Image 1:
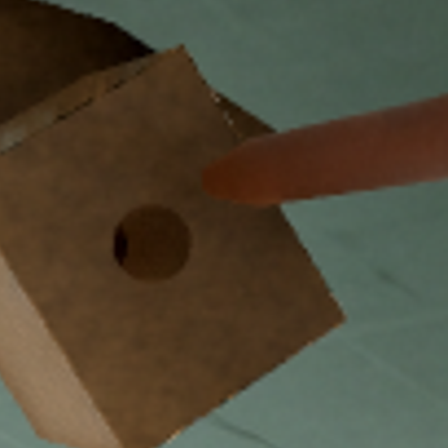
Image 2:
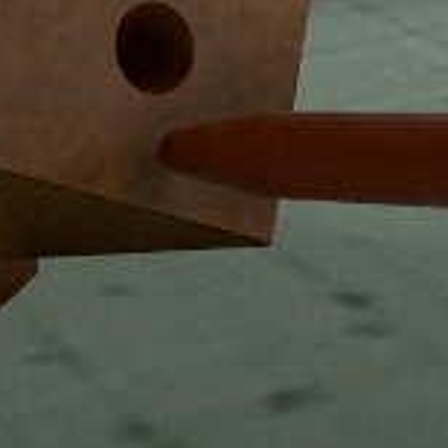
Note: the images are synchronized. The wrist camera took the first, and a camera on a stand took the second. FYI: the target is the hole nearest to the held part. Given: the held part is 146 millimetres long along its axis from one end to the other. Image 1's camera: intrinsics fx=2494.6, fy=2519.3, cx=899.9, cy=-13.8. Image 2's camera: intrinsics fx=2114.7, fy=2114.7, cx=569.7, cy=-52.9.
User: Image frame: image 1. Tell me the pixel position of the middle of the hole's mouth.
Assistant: (152, 243)
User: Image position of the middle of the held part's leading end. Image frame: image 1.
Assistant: (217, 180)
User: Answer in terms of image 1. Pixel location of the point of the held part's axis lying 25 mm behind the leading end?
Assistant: (307, 161)
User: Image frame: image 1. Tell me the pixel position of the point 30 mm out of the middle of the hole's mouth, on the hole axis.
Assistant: (231, 240)
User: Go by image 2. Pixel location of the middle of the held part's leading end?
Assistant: (176, 151)
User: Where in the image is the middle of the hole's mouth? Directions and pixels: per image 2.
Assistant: (154, 47)
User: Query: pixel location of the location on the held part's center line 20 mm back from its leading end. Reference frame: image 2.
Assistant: (338, 155)
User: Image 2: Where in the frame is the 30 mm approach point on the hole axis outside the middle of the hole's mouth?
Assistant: (410, 7)
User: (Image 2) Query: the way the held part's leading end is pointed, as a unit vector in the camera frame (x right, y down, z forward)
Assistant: [-0.72, 0.05, 0.69]
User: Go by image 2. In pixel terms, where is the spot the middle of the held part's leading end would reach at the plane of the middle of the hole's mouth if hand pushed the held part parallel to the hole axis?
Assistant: (159, 153)
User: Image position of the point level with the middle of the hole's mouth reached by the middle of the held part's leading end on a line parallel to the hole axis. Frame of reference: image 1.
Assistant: (211, 180)
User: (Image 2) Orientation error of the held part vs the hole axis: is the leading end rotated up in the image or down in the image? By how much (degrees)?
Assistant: Up, 4.2°
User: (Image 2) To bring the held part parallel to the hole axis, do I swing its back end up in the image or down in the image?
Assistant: Up
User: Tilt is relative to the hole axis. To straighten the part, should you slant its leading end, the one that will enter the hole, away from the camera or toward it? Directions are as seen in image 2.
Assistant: toward
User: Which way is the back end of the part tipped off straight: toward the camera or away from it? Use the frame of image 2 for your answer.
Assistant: The back end is tipped toward the camera.
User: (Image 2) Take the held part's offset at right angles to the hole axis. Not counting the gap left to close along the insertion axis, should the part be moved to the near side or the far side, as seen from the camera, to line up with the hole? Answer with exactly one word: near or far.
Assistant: far
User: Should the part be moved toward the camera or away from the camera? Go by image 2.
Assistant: away from the camera
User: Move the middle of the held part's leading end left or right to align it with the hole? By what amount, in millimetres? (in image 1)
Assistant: Left, 5.7 mm
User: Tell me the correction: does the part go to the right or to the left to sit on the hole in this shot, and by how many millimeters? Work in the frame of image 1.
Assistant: To the left, 5.7 millimeters
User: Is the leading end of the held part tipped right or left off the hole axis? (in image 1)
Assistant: Left
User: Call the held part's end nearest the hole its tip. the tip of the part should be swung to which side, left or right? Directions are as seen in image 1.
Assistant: right
